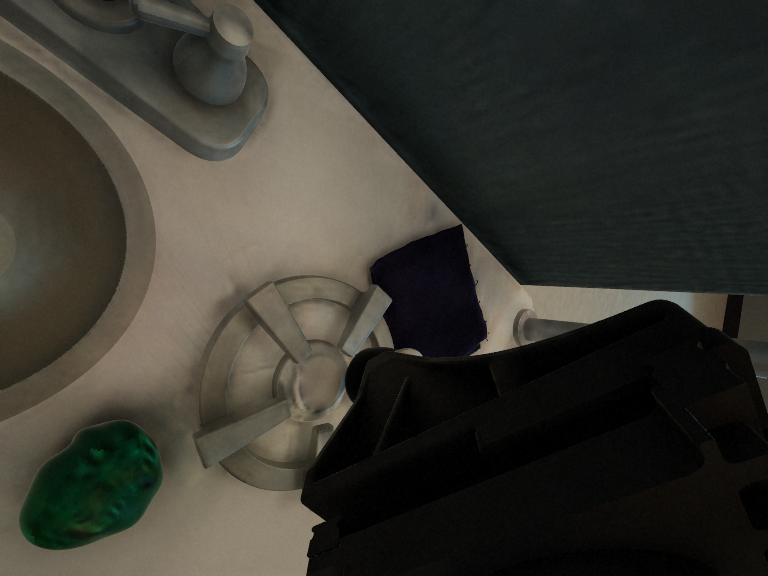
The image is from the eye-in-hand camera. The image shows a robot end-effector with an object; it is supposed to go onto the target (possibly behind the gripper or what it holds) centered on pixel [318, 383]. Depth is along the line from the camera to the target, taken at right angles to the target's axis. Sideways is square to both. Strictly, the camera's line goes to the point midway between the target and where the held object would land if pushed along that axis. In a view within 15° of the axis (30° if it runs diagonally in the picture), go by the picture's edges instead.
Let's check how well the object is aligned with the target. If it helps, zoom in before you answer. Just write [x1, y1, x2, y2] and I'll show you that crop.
[250, 250, 450, 450]
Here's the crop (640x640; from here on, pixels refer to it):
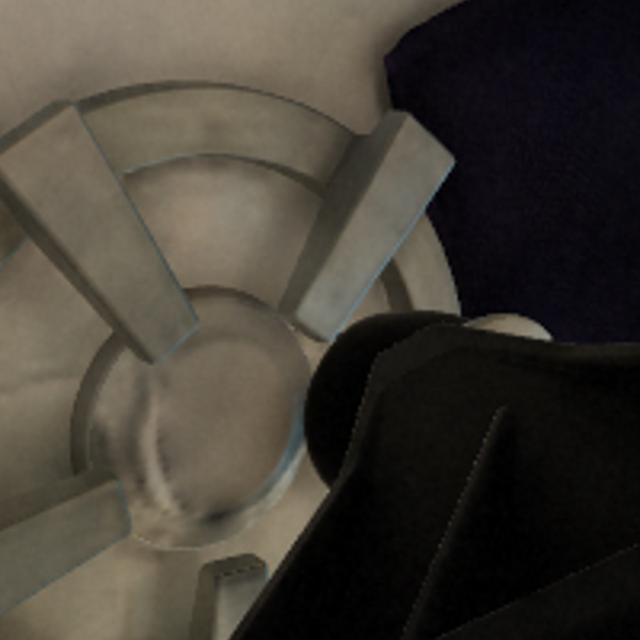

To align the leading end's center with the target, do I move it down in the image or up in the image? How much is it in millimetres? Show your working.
Leading end at (377, 401), target at (219, 427)
Gap along the axis ≈ 43.4 mm
Pushed straight on, it lands at (247, 353)
Its miss has a component of 79.6 px up in the image
Scale that way ≈ 5.43 px/mm
Offset = 79.6 / 5.43 = 14.7 mm
=> 14.7 mm down

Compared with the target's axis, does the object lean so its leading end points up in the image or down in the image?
down

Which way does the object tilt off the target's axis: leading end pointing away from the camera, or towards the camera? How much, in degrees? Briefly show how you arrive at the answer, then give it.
Leading end at (377, 401)
10 mm back along its center line: (422, 405)
If it were straight, that would be at (414, 415)
The difference has a component of 4.2 px away from the camera
At about 4.92 px/mm, that's 4.2 / 4.92 = 0.9 mm
Its tail end leans asin(0.9 / 10) = 5° that way, so its leading end points towards the camera
=> 5° towards
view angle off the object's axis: 45°
